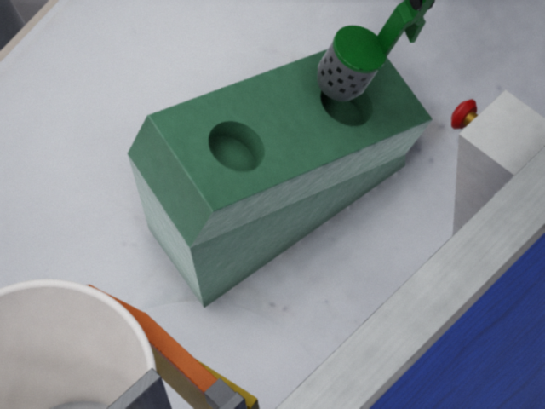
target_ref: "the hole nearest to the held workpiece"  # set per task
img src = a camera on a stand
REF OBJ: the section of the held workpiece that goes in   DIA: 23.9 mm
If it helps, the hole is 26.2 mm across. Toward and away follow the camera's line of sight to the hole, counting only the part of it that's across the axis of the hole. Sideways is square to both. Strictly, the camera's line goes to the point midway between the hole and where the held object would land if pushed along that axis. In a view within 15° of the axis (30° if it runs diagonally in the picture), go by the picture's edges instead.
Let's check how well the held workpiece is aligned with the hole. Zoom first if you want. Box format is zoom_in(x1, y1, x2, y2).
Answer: zoom_in(240, 0, 420, 180)
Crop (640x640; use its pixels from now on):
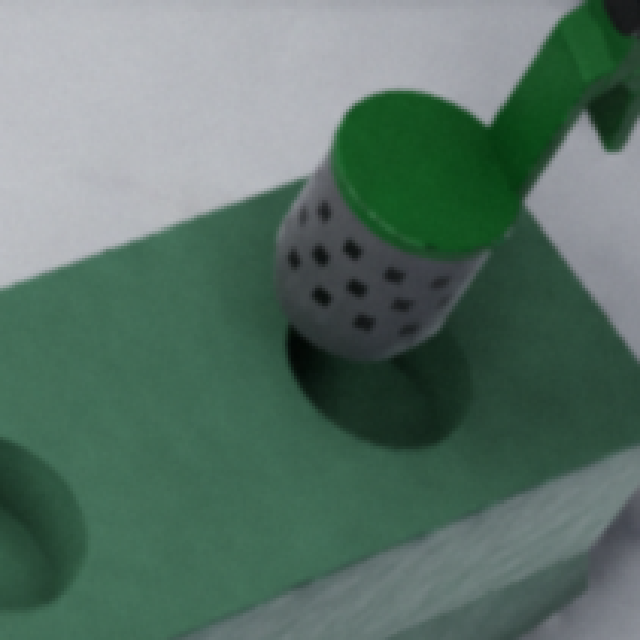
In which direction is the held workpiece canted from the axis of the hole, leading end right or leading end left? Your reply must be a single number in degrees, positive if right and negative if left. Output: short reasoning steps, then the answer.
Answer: Leading end at (346, 298)
50 mm back along its center line: (502, 57)
If it were straight, that would be at (505, 61)
The difference has a component of 4.6 px left
At about 8.28 px/mm, that's 4.6 / 8.28 = 0.6 mm
Its rear end leans asin(0.6 / 50) = 1° that way, so its leading end points right
Answer: +1
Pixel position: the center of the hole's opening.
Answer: (379, 364)
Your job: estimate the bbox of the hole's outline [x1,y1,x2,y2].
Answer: [286, 281, 472, 448]
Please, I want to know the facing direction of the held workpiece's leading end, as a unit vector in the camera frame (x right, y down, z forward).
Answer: [-0.34, 0.52, 0.78]
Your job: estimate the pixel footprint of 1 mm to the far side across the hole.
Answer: 5.7
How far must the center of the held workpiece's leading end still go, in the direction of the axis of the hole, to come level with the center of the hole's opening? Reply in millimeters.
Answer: 10.7 mm
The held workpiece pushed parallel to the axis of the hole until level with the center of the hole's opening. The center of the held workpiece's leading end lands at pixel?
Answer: (314, 345)
